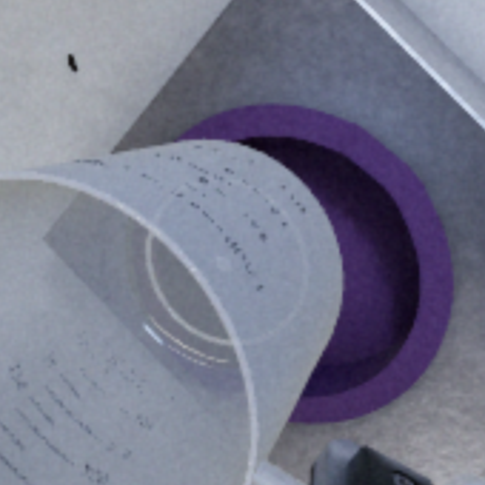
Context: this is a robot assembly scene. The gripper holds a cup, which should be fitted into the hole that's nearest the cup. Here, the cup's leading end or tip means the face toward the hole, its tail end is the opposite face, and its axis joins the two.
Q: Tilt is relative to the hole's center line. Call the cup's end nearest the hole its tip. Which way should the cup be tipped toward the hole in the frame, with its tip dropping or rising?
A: rising
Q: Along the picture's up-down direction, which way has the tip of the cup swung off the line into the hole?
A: Downward
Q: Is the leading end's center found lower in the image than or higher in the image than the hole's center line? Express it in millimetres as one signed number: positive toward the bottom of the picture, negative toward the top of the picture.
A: -2.8
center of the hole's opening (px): (281, 273)
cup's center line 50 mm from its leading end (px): (137, 327)
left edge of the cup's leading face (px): (122, 246)
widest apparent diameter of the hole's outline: 278 px
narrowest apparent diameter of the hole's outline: 245 px
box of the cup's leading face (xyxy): [122, 146, 338, 371]
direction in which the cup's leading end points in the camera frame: [0.39, -0.27, 0.88]
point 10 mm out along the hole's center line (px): (268, 286)
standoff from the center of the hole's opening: 5.7 mm
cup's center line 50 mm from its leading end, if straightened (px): (134, 339)
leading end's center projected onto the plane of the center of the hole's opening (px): (233, 255)
